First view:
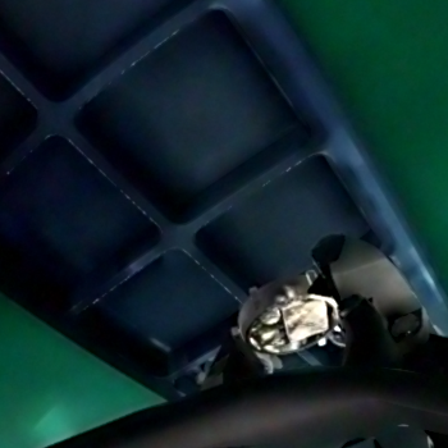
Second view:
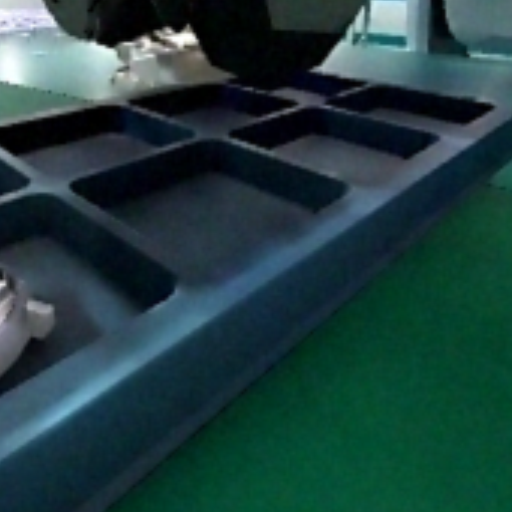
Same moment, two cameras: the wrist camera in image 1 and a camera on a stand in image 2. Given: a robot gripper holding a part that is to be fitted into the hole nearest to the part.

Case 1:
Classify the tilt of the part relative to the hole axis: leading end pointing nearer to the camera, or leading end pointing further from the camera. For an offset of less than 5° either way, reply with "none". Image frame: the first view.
nearer
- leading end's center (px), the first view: (286, 305)
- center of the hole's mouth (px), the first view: (293, 241)
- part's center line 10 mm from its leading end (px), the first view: (294, 327)
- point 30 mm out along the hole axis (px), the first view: (311, 291)
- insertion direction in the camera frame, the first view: [-0.25, -0.66, 0.71]
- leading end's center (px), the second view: (198, 67)
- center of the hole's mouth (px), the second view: (210, 185)
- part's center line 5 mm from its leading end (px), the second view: (196, 50)
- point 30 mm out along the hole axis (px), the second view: (210, 87)
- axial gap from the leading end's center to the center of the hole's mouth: 34 mm
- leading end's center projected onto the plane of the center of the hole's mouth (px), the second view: (199, 172)
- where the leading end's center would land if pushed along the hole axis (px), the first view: (268, 247)
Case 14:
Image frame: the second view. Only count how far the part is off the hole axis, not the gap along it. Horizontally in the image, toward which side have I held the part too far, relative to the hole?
The left.
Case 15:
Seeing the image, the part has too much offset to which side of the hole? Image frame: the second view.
The left
